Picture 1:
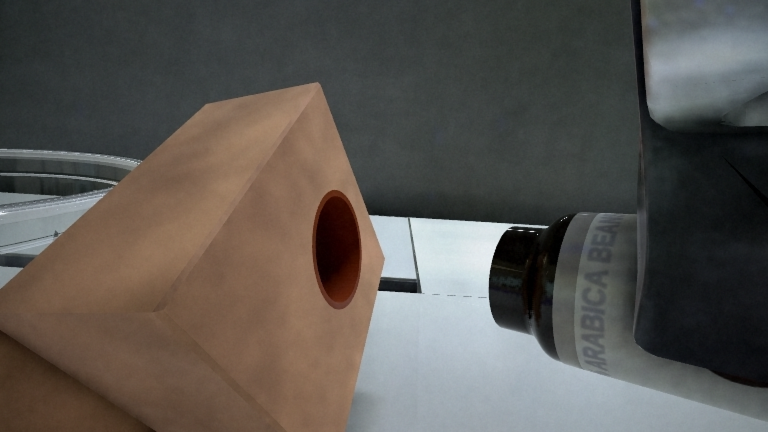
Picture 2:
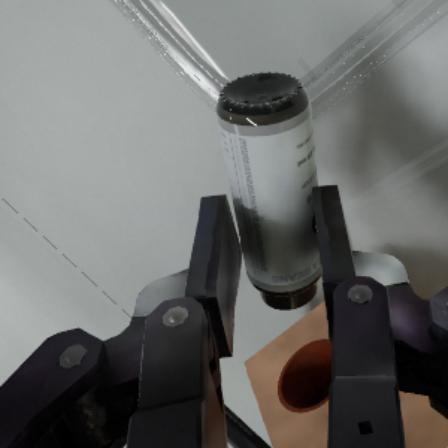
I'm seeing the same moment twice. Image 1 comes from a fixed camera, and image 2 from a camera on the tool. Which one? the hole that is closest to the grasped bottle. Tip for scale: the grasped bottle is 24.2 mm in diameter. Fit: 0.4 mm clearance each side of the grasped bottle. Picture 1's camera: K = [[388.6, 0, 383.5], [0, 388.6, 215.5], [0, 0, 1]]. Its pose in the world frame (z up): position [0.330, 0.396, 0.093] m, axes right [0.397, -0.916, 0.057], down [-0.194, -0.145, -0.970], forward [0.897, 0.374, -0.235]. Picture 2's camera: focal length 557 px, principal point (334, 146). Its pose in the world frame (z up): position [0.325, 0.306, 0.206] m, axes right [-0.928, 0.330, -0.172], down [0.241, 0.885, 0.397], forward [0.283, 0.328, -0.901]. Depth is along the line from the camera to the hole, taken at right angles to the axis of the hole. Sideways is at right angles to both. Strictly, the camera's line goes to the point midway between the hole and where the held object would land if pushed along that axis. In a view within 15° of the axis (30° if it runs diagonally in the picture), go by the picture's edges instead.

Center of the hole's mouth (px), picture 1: (340, 248)
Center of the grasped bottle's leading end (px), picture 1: (511, 276)
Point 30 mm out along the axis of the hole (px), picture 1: (469, 241)
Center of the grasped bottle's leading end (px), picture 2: (288, 288)
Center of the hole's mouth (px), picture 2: (311, 374)
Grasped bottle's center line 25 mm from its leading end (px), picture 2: (280, 227)
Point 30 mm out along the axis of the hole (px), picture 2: (266, 322)
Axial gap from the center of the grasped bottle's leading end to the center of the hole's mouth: 38.1 mm
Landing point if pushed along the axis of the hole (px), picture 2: (344, 357)
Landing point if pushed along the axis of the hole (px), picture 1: (319, 282)
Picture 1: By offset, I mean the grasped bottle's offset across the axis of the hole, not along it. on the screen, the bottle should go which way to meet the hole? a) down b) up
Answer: b
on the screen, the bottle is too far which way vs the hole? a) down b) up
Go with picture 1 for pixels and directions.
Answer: a
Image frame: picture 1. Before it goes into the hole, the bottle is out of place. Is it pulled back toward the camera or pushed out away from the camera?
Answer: Pulled back
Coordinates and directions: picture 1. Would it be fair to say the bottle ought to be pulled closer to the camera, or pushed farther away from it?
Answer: pushed
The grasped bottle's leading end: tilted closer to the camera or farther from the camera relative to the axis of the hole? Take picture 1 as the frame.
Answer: Farther
